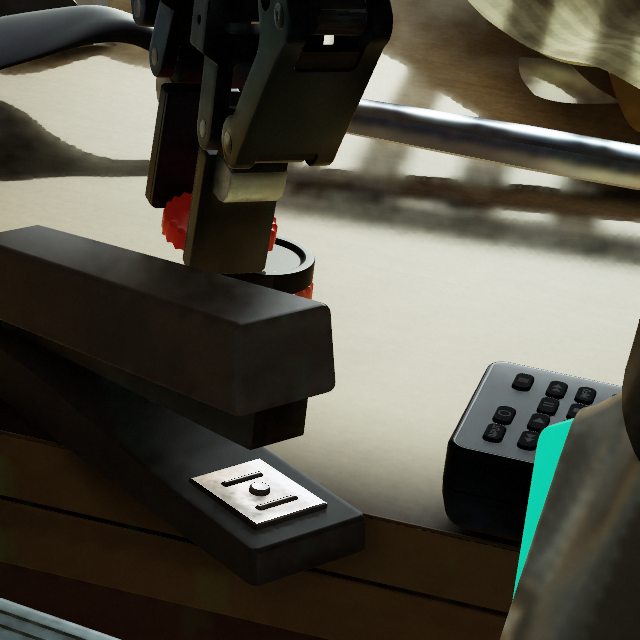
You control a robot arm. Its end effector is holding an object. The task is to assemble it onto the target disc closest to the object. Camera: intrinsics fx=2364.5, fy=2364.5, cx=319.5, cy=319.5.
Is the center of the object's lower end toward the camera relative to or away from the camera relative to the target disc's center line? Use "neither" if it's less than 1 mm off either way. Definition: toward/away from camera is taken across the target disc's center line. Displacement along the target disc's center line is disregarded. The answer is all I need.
Toward

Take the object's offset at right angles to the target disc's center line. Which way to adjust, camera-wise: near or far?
Far.

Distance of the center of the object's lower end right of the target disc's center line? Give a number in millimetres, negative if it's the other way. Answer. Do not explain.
-11.9

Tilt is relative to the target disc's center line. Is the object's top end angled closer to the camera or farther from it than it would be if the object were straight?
It's angled closer to the camera.

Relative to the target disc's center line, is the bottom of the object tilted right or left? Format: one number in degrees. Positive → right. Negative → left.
-3

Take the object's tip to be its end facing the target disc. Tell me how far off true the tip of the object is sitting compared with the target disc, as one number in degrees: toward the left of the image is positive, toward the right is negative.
3°
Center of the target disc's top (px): (258, 252)
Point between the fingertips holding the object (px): (201, 237)
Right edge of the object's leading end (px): (274, 245)
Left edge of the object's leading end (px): (160, 228)
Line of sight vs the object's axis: 62°
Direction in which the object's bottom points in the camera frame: [-0.15, 0.85, 0.50]
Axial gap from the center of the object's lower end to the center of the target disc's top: 5.7 mm
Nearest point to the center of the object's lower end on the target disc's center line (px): (260, 233)
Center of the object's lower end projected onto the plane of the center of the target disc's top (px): (215, 255)
